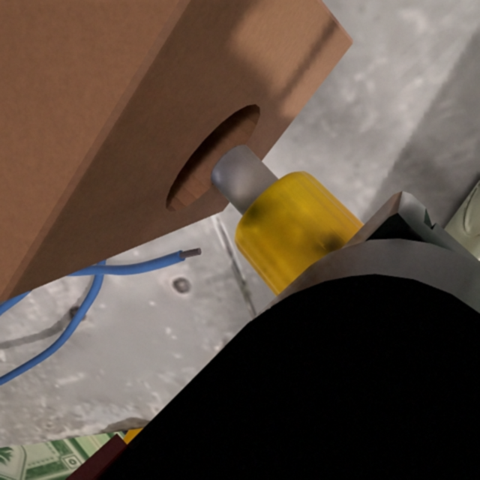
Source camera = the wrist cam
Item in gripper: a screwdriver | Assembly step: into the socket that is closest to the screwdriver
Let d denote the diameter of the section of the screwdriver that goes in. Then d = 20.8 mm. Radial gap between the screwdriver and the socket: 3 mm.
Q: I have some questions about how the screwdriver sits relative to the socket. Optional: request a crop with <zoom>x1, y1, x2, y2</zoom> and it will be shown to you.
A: <zoom>110, 60, 390, 340</zoom>
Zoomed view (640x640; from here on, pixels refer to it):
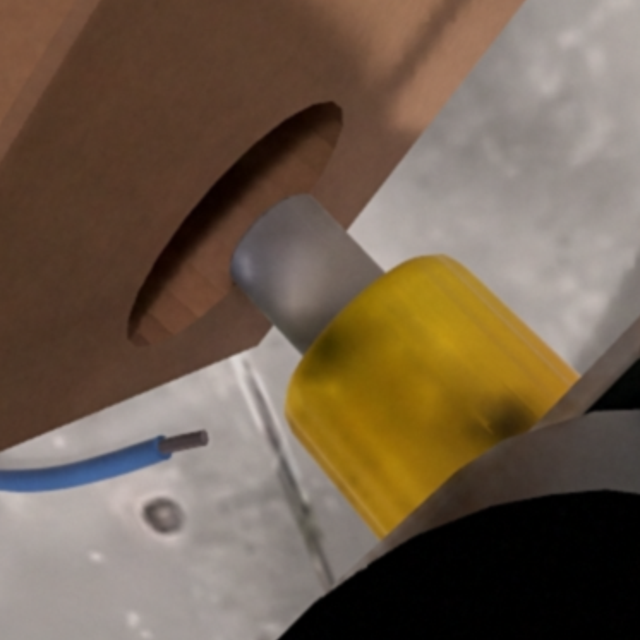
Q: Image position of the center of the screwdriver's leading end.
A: (267, 233)
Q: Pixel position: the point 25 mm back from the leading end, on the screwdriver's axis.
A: (462, 439)
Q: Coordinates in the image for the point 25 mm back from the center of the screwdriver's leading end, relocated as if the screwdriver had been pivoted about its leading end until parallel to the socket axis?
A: (483, 422)
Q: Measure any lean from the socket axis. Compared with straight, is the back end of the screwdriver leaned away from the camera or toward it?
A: Toward the camera
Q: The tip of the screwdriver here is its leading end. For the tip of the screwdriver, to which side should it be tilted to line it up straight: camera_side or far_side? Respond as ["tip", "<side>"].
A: ["tip", "camera_side"]
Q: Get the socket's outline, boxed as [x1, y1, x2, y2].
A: [127, 102, 342, 345]
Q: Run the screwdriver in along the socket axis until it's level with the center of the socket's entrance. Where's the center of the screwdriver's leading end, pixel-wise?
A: (255, 222)
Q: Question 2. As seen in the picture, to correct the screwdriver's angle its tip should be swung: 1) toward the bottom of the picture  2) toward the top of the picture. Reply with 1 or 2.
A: 1
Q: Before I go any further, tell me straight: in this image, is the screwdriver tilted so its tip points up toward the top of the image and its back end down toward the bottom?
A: Yes
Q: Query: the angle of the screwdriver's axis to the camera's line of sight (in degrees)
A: 68°
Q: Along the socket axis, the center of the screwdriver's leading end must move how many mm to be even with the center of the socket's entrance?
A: 1 mm
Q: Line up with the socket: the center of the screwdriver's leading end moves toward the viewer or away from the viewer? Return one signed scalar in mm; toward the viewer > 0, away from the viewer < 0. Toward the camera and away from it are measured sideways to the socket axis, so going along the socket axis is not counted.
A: 3
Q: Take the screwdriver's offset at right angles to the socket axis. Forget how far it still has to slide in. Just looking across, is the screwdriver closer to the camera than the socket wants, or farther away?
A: farther away
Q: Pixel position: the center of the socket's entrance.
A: (237, 229)
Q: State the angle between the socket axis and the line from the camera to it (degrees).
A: 75°
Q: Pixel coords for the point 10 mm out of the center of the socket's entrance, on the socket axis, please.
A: (324, 305)
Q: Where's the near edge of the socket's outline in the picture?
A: (200, 199)
